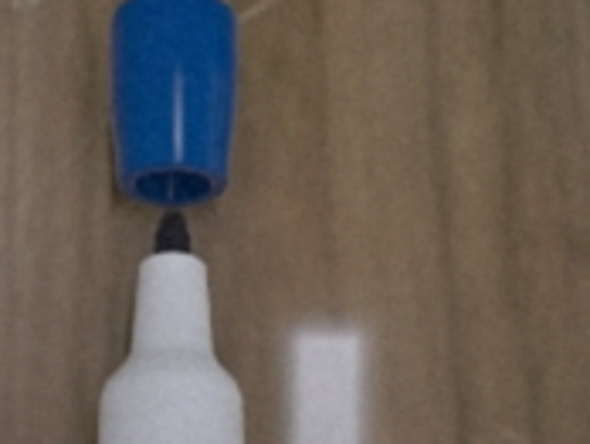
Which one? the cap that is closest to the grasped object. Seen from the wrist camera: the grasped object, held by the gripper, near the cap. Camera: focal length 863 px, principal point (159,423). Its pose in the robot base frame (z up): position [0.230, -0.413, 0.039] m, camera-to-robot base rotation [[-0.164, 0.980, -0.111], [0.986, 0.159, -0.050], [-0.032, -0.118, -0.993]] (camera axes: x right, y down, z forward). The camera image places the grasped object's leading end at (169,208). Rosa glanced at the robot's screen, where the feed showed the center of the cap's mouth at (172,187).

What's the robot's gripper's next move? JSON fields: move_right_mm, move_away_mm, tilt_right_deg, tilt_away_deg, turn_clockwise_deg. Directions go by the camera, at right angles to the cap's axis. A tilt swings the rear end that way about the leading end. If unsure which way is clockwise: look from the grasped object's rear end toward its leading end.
{"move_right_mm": 0.5, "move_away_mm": 1.8, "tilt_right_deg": 0, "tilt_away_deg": 7, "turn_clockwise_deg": 0}
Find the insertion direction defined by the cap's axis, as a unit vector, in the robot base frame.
[-0.99, -0.16, 0.00]
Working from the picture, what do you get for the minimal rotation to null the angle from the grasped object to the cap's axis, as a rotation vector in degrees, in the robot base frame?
[-1, 7, 0]
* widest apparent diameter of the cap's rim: 77 px
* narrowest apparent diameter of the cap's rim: 30 px
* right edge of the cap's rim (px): (211,187)
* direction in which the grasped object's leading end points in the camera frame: [0.01, -0.97, 0.24]
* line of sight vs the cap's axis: 68 degrees
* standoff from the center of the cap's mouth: 3.7 mm
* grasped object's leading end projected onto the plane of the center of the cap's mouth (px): (169,181)
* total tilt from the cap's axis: 7 degrees
